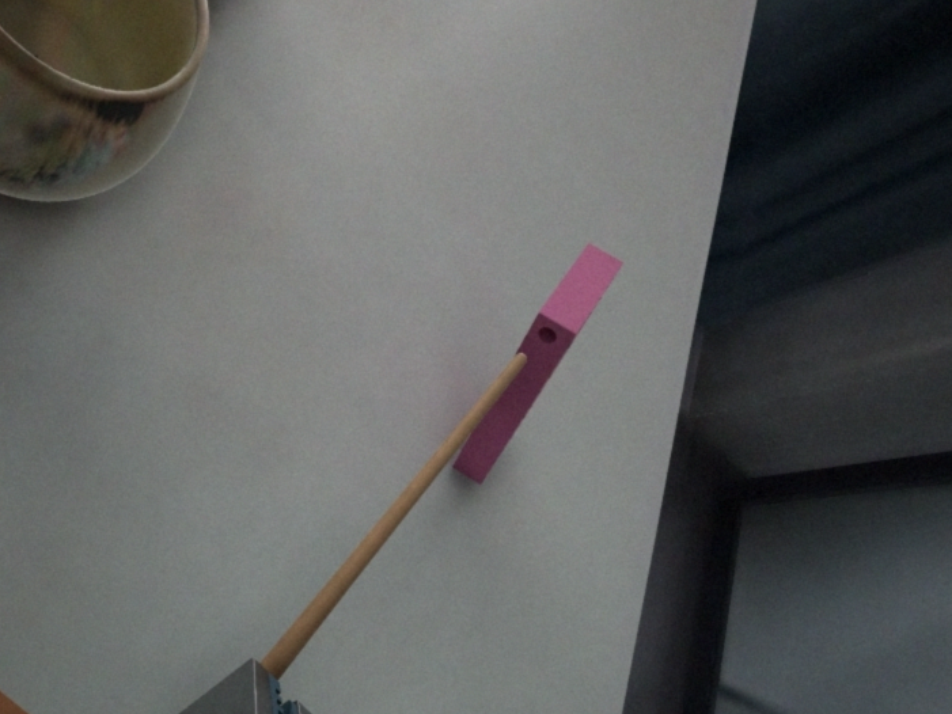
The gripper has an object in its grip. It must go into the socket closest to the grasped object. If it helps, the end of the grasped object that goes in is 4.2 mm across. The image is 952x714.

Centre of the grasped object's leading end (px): [523, 355]
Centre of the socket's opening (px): [547, 335]
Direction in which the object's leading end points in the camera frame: [0.61, -0.70, 0.37]
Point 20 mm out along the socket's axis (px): [521, 372]
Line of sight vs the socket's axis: 41°
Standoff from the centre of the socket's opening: 16.8 mm
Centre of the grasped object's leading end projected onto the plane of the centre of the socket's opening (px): [545, 324]
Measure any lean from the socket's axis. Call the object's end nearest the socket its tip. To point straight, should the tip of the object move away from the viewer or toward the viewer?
away
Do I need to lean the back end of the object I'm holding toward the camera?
Yes.
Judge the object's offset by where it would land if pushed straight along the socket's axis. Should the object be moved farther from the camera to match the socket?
Yes
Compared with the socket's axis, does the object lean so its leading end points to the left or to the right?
Right
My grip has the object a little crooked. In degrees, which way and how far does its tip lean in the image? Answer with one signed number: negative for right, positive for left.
-3°
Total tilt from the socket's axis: 12°
